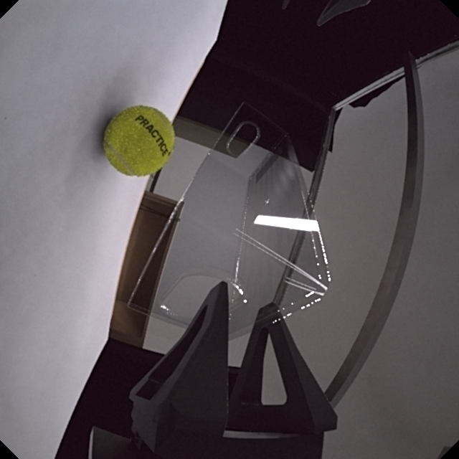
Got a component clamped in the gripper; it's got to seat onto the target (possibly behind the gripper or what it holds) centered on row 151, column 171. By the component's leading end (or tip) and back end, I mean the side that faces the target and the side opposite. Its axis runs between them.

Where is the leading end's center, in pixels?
(203, 162)

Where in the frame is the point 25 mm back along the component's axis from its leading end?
(226, 176)

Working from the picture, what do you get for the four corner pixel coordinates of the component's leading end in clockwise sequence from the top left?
(244, 100), (125, 309), (174, 209), (208, 153)

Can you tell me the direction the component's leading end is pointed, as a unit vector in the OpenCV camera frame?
[-0.84, -0.48, -0.26]

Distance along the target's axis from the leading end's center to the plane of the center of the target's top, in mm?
30.9 mm

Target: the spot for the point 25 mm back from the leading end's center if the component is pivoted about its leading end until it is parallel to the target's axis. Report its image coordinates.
(228, 172)

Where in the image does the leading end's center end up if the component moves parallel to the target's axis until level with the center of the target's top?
(171, 151)

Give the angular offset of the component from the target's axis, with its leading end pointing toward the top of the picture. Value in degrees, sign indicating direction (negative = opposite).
11

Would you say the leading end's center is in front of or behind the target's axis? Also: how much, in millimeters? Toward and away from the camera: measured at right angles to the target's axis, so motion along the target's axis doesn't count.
Can't tell exactly from this view: somewhere between 13.0 mm in front and 13.0 mm behind. I'd look again from closer, or from another side.

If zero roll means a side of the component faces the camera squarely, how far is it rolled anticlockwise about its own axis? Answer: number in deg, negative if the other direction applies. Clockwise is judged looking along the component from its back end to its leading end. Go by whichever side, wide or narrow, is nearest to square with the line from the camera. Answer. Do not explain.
28
